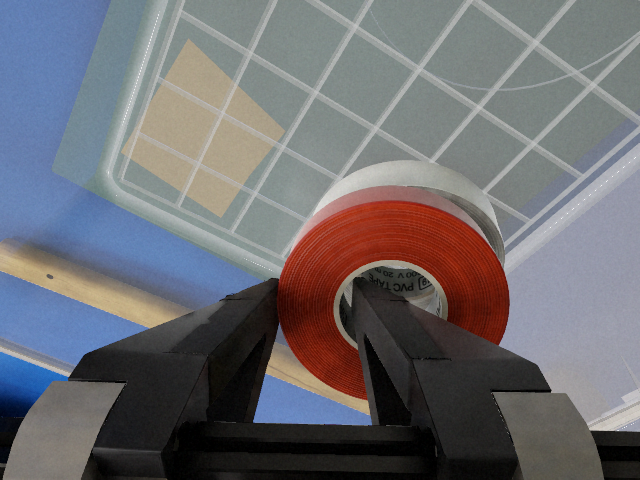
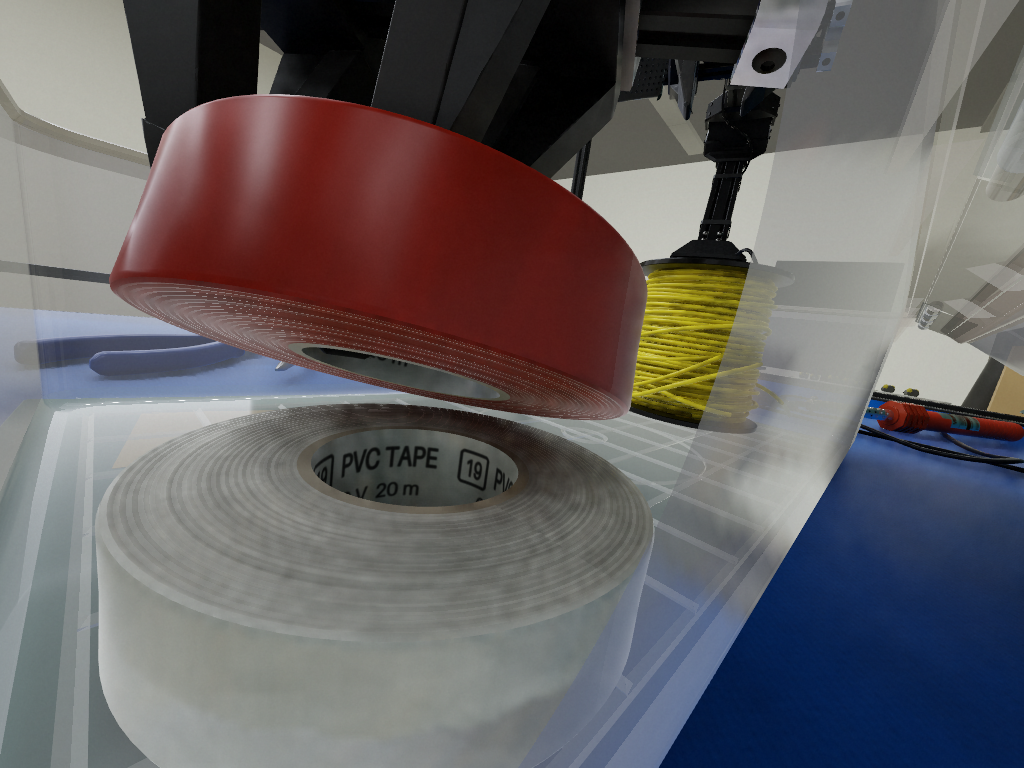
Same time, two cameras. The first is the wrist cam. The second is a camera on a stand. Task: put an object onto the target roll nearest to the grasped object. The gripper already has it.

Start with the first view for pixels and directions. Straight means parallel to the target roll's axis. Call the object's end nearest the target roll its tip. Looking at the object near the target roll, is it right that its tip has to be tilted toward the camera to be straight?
Yes
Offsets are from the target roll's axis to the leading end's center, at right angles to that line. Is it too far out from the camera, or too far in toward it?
Too far in toward the camera, 3.5 mm.
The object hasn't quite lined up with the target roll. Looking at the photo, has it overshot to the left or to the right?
It has overshot to the left.
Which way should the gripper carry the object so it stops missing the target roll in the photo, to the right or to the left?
It should carry it to the right.
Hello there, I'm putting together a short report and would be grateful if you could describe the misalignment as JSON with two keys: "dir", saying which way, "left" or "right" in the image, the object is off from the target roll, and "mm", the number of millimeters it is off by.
{"dir": "left", "mm": 5.2}
